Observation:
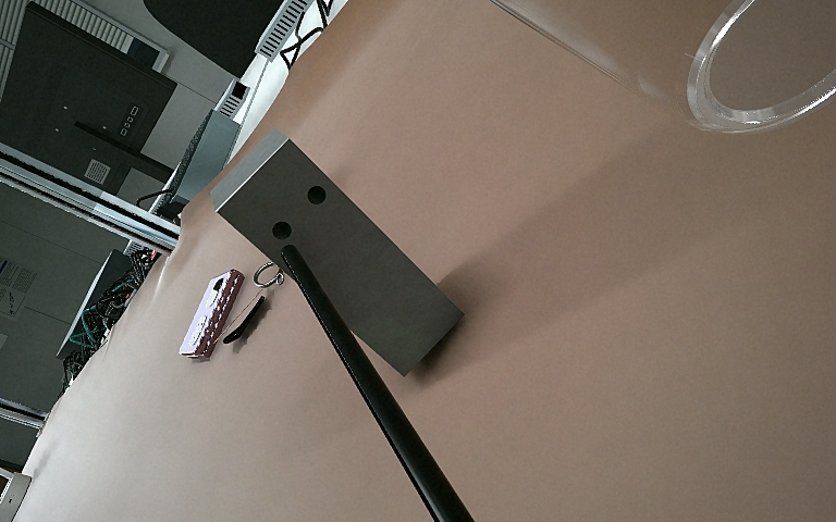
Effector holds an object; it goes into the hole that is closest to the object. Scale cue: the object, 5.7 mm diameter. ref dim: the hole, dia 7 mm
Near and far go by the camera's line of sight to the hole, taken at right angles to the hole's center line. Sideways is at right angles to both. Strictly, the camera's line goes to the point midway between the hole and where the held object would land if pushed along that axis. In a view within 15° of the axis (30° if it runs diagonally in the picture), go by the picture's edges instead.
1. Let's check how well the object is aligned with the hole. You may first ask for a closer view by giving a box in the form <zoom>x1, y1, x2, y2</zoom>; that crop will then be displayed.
<zoom>210, 190, 320, 300</zoom>
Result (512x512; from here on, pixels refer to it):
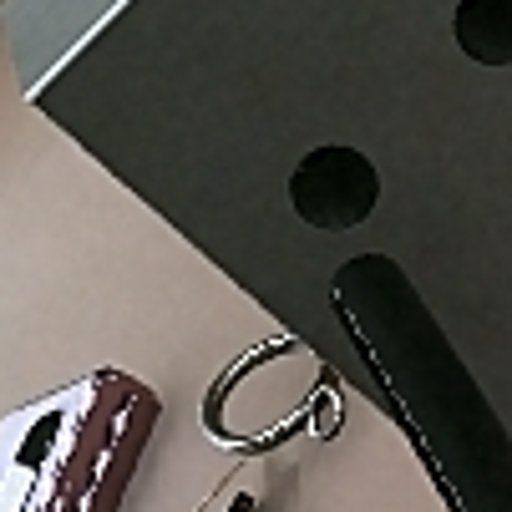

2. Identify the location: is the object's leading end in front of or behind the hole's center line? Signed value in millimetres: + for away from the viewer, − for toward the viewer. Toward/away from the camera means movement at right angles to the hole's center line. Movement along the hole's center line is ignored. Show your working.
Leading end at (369, 291), hole at (334, 188)
Gap along the axis ≈ 26.3 mm
Pushed straight in, it lands at (318, 207)
Its miss has a component of 8.3 px away from the viewer
Scale that way ≈ 12.2 px/mm
Offset = 8.3 / 12.2 = 0.7 mm
Answer: +0.7

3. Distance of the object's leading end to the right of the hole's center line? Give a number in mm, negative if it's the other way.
-1.9

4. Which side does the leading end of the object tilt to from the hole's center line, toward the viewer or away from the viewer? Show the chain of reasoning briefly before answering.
Leading end at (369, 291)
30 mm back along its center line: (468, 453)
If it were straight, that would be at (441, 412)
The difference has a component of 49.8 px away from the viewer
At about 14.75 px/mm, that's 49.8 / 14.75 = 3.4 mm
Its rear end leans asin(3.4 / 30) = 7° that way, so its leading end points toward the viewer
Answer: Toward

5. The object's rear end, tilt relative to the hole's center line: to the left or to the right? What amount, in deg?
0 degrees
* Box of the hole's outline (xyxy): [290, 145, 378, 230]
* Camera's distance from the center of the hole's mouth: 25.4 cm
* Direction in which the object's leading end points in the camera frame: [-0.38, -0.36, 0.86]
